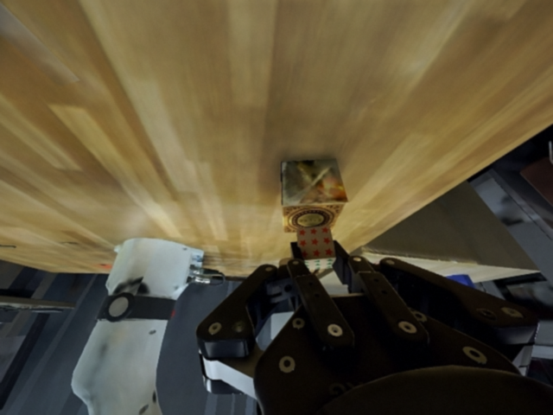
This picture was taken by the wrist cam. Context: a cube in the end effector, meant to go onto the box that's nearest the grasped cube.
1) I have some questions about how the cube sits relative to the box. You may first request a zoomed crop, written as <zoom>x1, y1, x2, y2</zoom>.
<zoom>250, 170, 390, 310</zoom>
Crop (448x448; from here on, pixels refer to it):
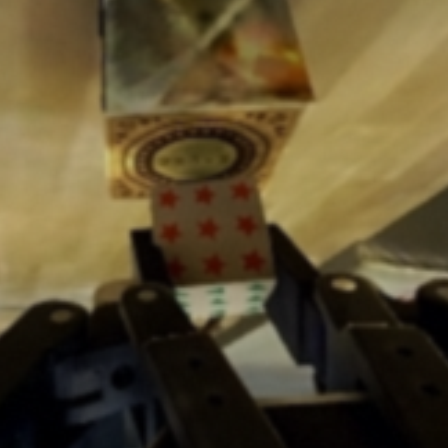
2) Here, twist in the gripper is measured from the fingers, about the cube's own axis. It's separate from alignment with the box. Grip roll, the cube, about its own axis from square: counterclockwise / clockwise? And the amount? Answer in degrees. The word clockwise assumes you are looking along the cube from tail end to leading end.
7.7° counterclockwise
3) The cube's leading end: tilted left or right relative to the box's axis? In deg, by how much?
0.8° left
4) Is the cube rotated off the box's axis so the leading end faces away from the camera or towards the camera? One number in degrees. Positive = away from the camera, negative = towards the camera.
1.7
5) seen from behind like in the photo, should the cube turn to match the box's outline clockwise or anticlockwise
clockwise
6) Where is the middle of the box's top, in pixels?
(194, 159)
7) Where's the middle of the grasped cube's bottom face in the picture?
(202, 202)
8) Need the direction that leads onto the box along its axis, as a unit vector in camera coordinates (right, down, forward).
[-0.01, -0.84, 0.55]
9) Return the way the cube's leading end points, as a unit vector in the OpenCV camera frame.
[-0.02, -0.82, 0.57]
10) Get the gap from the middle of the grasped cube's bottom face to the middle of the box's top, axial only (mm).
15
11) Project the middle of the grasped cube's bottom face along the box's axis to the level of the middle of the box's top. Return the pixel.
(196, 159)
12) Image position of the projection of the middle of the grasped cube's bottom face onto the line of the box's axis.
(200, 202)
